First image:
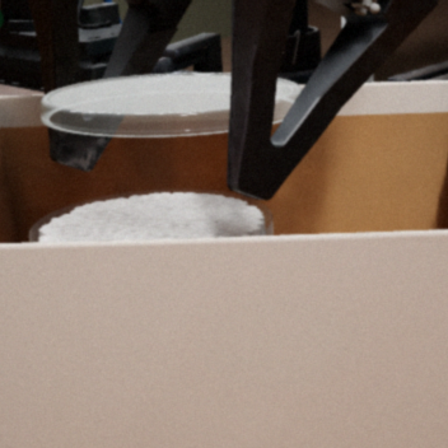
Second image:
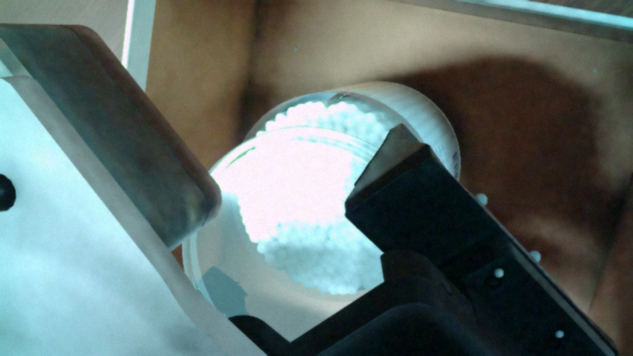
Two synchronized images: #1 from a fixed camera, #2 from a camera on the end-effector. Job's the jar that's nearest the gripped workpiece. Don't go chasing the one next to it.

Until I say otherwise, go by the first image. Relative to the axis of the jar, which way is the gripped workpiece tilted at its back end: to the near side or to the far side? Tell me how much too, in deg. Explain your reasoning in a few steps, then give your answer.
If it were straight, the gripped workpiece would be seen about 77° from end-on
It's seen about 80° from end-on
Its back end leans 80 - 77 = 3° to the far side, so its leading end points to the near side
Answer: far side, 3 deg
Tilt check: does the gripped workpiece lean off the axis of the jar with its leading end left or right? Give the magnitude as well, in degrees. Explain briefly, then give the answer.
Leading end at (174, 112)
10 mm back along its center line: (172, 79)
If it were straight, that would be at (171, 80)
The difference has a component of 0.8 px right
At about 3.28 px/mm, that's 0.8 / 3.28 = 0.2 mm
Its back end leans asin(0.2 / 10) = 1° that way, so its leading end points left
Answer: left, 1 deg
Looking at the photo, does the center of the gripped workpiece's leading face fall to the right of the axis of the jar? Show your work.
Leading end at (174, 112), jar at (151, 223)
Gap along the axis ≈ 33.6 mm
Pushed straight on, it lands at (182, 215)
Its miss has a component of 30.6 px right
Scale that way ≈ 3.21 px/mm
Offset = 30.6 / 3.21 = 9.5 mm
Answer: yes
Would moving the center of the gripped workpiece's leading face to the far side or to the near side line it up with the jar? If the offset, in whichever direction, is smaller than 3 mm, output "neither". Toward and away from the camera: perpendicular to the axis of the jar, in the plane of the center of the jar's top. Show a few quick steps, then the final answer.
The first image: leading end at (174, 112), jar at (151, 223)
The second image: leading end at (310, 258), jar at (327, 200)
Let g be the gap along the axis, d the offset away from the first image's camera, and s the offset to the right in the first image
s ≈ 9.6 mm
In the first image it looks 33.7 mm out along the axis: 0.95 g + 0.3 d = 33.7
In the second image it looks 14.8 mm out along the axis: 0.38 g - 0.7 d + 0.61 s = 14.8
Solving: g = 33.7 mm, d = 5.5 mm
Answer: near side
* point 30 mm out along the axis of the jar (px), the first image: (144, 129)
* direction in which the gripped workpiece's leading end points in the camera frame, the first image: [0.02, 0.97, 0.26]
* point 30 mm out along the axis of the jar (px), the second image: (298, 222)
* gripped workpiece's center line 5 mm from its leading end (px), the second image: (305, 264)
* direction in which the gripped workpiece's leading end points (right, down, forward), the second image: [0.27, -0.22, 0.94]
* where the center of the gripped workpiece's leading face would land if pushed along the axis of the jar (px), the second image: (341, 228)
